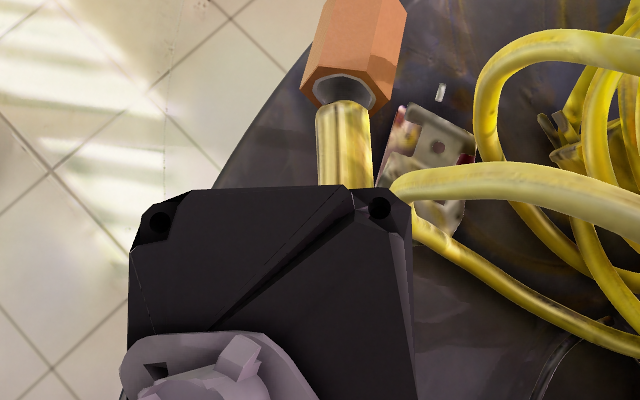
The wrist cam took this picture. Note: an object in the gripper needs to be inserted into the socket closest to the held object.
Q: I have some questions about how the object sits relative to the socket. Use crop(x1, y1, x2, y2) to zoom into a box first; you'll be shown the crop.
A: crop(240, 60, 430, 250)
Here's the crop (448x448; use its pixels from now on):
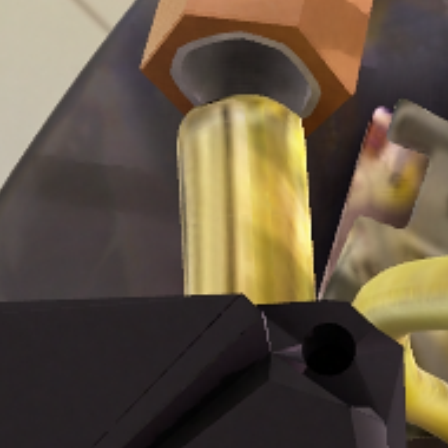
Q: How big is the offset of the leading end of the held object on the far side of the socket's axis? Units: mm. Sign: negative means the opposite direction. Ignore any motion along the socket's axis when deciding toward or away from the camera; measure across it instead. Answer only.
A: -0.3
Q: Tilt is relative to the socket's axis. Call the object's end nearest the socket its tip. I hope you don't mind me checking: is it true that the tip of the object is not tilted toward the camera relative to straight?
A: No
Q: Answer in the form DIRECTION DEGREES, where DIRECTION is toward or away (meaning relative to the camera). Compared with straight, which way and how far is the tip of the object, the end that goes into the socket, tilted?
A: toward 15.4
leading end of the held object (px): (238,102)
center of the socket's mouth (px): (245,82)
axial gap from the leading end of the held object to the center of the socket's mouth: 3.9 mm
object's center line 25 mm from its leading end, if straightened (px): (202,247)
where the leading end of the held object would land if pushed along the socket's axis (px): (243,81)
